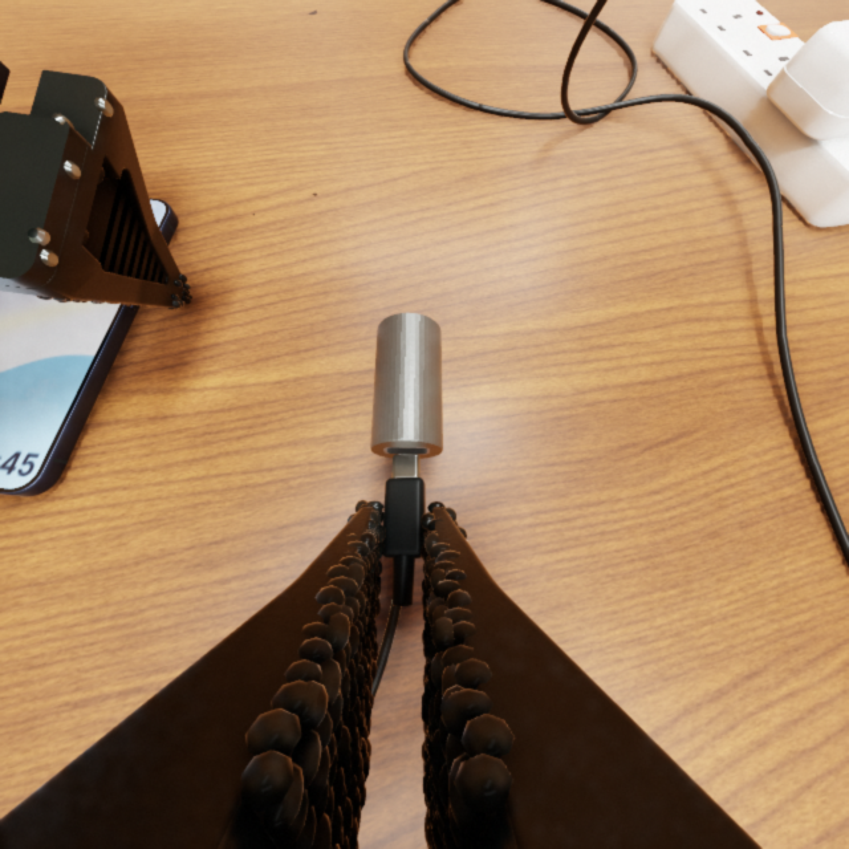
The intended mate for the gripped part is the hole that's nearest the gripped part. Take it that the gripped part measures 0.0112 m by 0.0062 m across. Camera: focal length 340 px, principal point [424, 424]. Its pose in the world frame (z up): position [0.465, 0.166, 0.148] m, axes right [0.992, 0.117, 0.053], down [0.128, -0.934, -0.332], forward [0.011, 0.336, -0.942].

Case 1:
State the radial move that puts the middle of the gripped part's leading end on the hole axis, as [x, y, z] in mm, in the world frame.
[0.1, 0.0, 1.9]
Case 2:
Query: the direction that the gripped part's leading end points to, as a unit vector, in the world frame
[-0.11, 0.99, -0.09]
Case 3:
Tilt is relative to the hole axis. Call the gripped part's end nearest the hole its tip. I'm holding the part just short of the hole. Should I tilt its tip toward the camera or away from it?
Toward the camera.
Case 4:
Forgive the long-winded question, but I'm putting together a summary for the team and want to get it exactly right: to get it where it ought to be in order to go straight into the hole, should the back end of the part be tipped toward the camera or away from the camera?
Away
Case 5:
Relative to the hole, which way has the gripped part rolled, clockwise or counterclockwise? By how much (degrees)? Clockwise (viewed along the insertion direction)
counterclockwise, 9°
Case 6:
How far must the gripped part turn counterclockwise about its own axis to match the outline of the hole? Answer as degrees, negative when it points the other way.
-9
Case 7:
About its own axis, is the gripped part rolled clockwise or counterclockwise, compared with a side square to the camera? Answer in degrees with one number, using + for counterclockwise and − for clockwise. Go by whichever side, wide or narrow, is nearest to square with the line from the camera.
11
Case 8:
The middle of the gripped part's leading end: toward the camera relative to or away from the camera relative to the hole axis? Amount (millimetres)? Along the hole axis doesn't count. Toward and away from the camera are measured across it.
away, 1.9 mm
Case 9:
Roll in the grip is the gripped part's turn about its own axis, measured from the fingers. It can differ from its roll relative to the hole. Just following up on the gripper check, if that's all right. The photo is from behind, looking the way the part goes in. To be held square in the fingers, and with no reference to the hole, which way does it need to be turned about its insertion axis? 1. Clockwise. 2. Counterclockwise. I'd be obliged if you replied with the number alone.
1
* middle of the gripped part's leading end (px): [406, 454]
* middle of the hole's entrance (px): [406, 450]
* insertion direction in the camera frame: [0.00, -0.94, 0.33]
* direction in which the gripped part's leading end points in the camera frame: [0.00, -0.91, 0.41]
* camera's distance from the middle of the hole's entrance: 10.0 cm
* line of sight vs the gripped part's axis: 71°
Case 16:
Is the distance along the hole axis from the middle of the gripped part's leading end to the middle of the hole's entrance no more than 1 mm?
yes
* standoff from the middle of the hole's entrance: 0.6 mm
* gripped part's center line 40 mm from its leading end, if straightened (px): [403, 604]
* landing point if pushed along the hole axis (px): [406, 452]
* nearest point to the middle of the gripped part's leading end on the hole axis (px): [406, 452]
